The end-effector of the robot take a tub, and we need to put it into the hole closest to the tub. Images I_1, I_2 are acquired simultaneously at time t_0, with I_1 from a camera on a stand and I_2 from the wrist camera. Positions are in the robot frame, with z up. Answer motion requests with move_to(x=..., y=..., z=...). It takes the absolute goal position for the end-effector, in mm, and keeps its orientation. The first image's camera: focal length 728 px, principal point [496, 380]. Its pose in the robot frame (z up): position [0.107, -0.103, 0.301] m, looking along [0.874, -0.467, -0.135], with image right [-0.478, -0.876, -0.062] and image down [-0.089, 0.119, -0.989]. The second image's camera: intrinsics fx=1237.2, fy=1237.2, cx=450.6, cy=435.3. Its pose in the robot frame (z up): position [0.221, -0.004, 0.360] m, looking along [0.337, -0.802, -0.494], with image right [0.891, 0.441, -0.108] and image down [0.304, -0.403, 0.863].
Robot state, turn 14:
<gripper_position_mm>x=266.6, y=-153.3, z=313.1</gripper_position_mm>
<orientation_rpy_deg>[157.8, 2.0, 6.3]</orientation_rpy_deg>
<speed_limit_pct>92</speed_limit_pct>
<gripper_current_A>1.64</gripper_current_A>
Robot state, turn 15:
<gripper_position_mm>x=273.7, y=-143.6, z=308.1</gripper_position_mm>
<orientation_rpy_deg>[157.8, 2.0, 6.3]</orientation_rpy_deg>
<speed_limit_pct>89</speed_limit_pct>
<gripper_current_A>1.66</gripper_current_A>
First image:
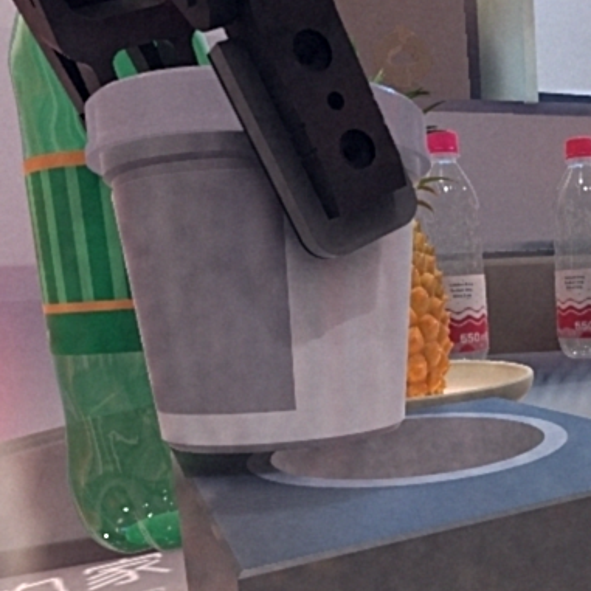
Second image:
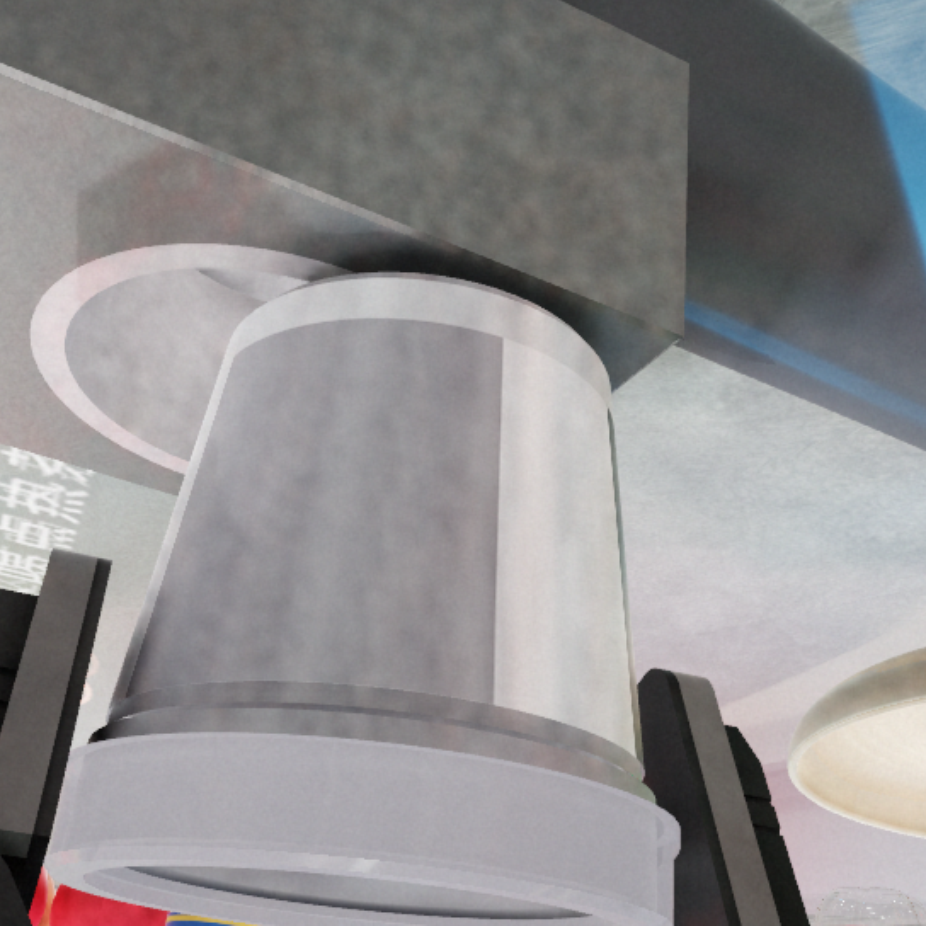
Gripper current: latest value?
1.66 A
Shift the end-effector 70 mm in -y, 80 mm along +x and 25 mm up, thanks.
move_to(x=353.7, y=-213.6, z=333.1)
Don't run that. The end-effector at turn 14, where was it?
x=266.6, y=-153.3, z=313.1
